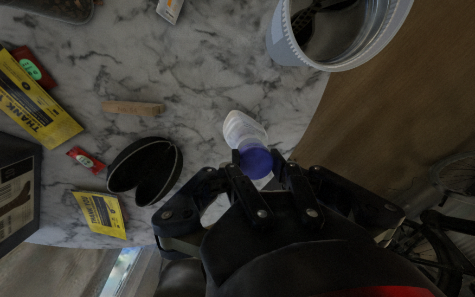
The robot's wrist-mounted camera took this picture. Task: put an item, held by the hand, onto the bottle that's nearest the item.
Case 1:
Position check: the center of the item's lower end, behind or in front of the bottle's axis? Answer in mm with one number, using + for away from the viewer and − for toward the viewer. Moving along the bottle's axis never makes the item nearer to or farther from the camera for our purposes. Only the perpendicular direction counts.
2
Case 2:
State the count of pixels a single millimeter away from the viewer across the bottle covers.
0.7
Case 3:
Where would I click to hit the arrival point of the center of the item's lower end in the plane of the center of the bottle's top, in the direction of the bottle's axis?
(251, 151)
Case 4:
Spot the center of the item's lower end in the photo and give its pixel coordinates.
(253, 158)
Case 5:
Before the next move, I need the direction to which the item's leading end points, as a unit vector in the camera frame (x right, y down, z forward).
[-0.06, -0.41, 0.91]
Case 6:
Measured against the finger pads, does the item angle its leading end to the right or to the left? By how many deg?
0°
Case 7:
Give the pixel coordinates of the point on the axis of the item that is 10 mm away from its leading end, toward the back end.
(255, 162)
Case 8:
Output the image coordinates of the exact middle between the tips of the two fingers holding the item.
(253, 155)
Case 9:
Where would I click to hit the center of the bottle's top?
(251, 150)
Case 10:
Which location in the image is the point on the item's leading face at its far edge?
(258, 172)
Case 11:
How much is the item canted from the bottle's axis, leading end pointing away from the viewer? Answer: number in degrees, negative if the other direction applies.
0
